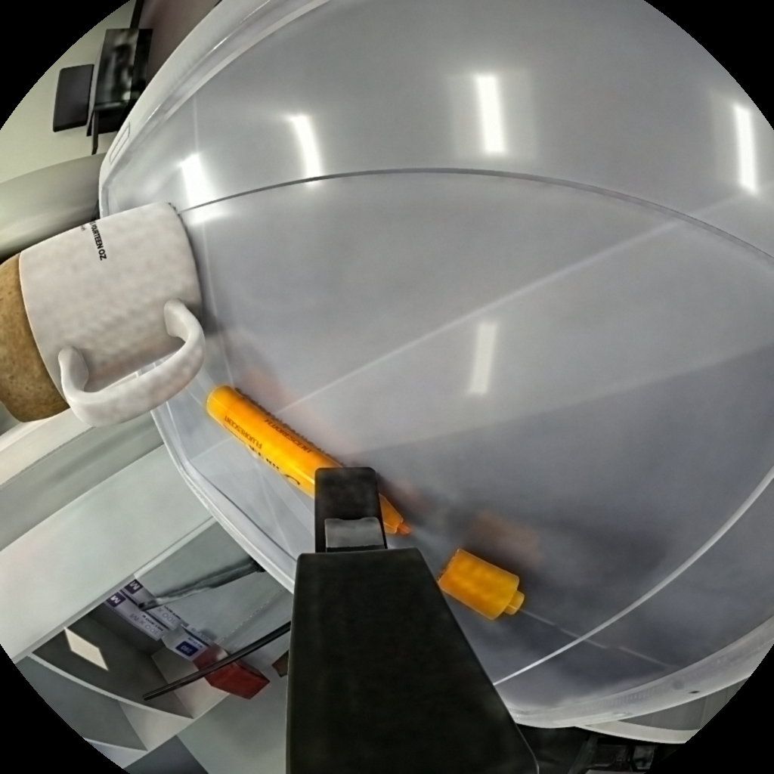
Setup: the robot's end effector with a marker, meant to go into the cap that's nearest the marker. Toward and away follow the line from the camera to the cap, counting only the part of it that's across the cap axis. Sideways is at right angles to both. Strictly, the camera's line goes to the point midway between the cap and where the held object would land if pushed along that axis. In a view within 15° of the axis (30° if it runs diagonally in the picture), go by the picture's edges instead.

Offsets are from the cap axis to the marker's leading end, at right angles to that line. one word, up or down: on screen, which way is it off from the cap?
up

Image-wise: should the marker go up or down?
Down

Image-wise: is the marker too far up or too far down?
Too far up

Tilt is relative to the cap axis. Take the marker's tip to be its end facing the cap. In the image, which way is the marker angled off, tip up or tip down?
Tip up
